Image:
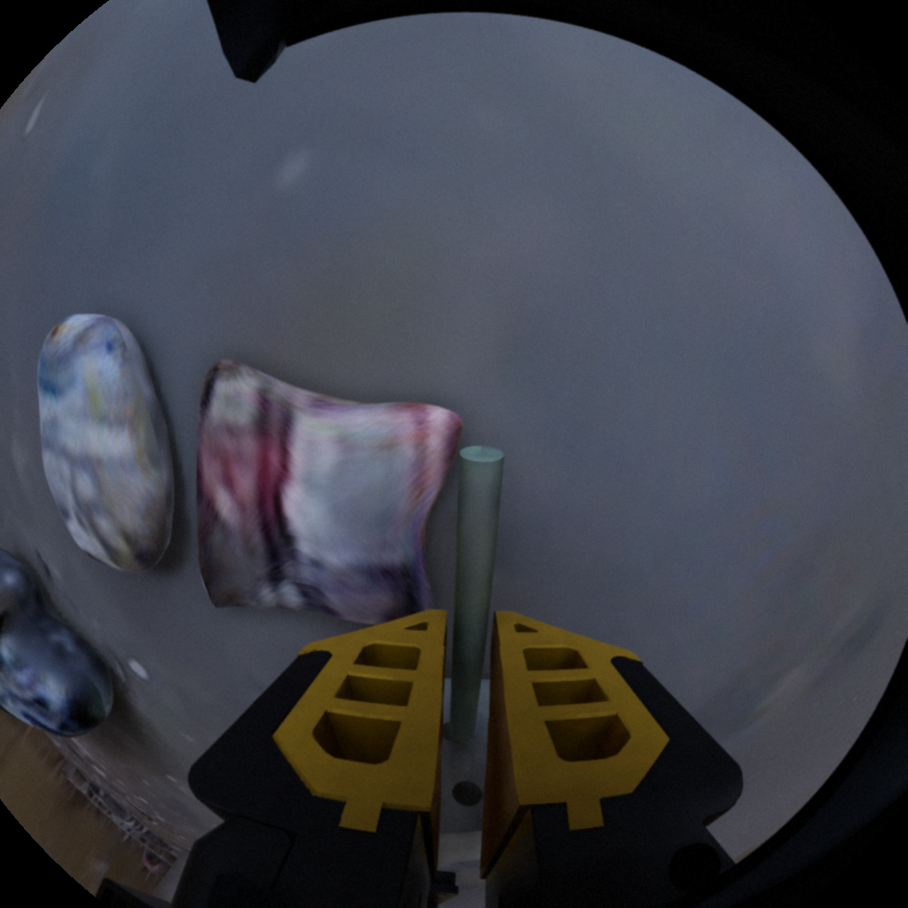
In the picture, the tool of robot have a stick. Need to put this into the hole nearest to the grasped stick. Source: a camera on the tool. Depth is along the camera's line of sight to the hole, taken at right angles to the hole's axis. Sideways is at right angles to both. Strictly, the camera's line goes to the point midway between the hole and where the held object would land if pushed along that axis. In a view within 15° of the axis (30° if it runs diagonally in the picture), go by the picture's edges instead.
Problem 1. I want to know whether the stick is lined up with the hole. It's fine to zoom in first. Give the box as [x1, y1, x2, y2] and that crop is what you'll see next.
[430, 670, 560, 800]
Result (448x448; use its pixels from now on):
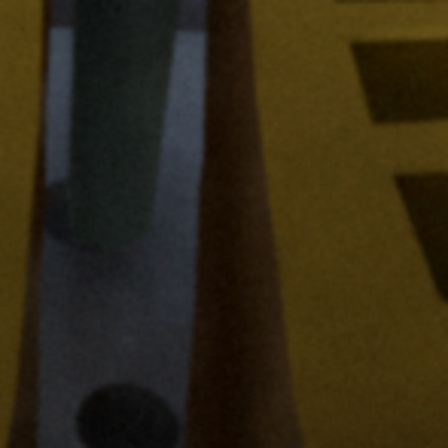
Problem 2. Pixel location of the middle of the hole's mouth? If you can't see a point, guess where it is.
(82,214)
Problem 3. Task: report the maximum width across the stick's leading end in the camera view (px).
85 px
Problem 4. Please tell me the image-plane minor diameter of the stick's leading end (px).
68 px
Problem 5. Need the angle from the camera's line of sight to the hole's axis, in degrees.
36°
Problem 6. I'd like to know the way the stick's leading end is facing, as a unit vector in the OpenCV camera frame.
[-0.03, 0.93, 0.36]
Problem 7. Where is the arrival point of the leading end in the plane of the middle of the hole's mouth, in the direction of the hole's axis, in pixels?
(82,261)
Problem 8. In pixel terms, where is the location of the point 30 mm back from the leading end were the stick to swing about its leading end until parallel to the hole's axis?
(208,22)
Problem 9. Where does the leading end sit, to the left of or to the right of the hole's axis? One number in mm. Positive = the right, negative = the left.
2
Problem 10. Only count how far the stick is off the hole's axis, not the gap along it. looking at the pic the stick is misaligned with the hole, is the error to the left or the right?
to the right
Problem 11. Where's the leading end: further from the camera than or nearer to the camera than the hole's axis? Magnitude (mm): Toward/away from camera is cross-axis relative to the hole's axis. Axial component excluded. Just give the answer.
Nearer, 6 mm
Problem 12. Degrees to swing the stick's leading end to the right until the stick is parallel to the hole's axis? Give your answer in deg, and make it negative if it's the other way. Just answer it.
-10
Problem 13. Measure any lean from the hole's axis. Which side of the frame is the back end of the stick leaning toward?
Left
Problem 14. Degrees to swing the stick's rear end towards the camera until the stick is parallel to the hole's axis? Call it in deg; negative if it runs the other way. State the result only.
-10
